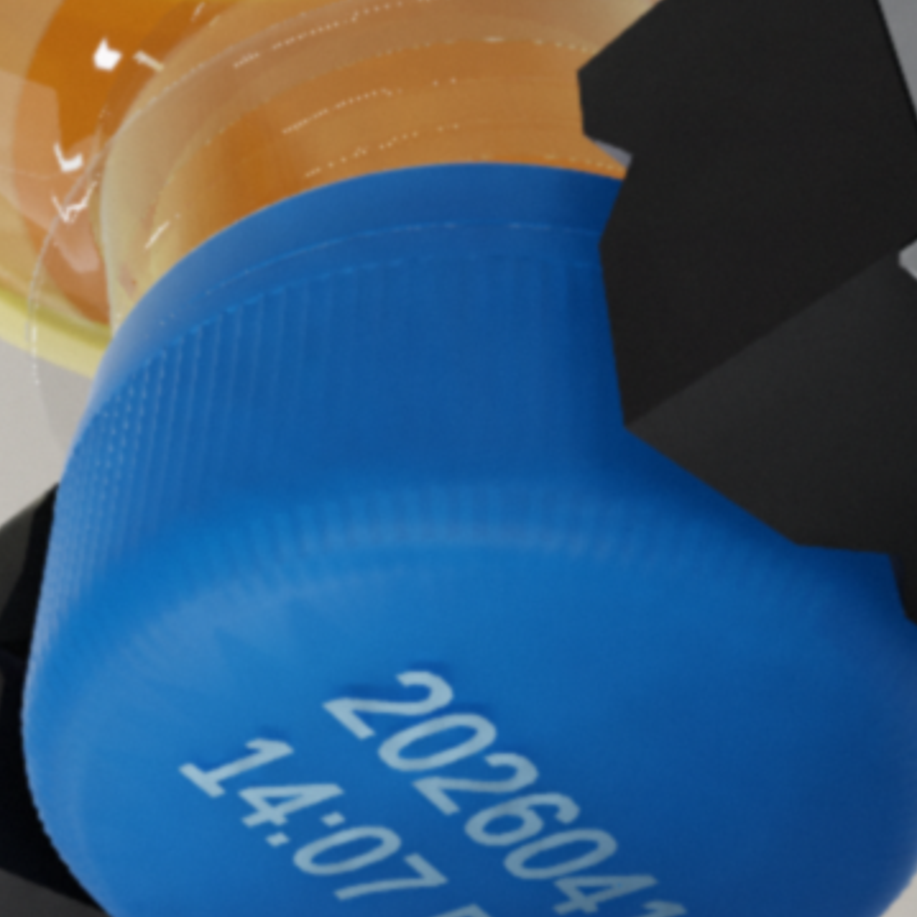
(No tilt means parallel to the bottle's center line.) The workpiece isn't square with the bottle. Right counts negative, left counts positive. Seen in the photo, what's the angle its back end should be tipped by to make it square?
-11°
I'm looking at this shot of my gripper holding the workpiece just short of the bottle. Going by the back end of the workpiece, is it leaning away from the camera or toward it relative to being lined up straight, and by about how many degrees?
Toward the camera, 6°
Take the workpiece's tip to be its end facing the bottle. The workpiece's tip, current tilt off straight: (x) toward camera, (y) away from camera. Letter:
y
